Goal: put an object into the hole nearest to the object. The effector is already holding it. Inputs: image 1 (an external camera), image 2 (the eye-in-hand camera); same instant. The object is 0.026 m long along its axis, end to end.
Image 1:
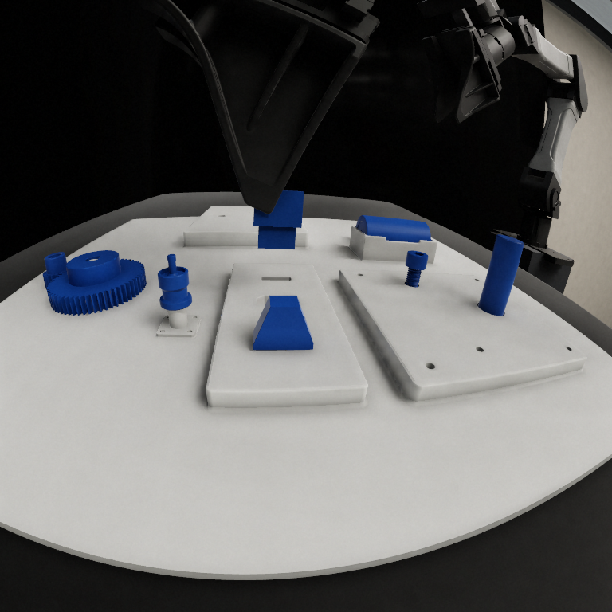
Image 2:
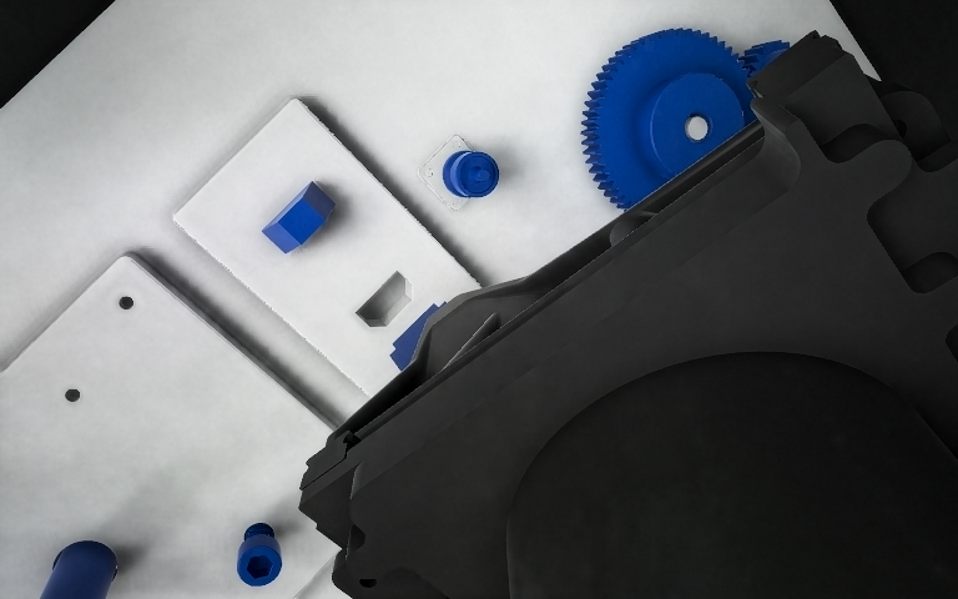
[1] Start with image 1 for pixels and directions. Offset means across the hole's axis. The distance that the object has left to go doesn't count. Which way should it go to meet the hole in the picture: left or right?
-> Right
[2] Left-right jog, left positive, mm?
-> -1.1 mm
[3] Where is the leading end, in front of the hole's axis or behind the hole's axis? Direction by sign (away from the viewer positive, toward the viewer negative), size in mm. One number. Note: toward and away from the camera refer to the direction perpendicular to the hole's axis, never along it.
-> 7.6
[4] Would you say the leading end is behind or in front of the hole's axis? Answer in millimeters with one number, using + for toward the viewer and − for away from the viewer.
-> -7.6
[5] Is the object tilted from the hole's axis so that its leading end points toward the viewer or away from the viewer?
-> toward
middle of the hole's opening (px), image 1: [276, 299]
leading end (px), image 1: [276, 247]
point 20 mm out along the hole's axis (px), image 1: [278, 258]
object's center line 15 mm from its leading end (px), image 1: [277, 214]
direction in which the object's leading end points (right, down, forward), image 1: [-0.07, 0.93, 0.37]
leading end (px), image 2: [422, 332]
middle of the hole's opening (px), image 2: [388, 302]
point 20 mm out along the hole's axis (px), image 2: [399, 314]
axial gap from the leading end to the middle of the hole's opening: 23.1 mm
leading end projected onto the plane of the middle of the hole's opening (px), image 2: [406, 317]
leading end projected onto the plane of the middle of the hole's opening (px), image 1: [274, 292]
